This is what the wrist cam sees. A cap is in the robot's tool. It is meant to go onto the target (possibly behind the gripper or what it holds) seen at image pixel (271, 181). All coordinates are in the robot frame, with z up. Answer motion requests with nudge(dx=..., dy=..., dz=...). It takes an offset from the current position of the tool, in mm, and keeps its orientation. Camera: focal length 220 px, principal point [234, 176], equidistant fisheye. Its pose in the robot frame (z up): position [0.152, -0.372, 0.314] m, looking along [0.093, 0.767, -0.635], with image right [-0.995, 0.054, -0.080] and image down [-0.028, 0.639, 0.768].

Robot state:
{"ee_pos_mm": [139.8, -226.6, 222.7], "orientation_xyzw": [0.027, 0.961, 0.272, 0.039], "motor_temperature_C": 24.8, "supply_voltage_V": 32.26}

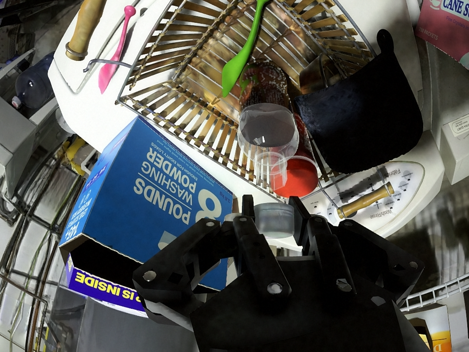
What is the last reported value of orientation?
[0.027, 0.961, 0.272, 0.039]
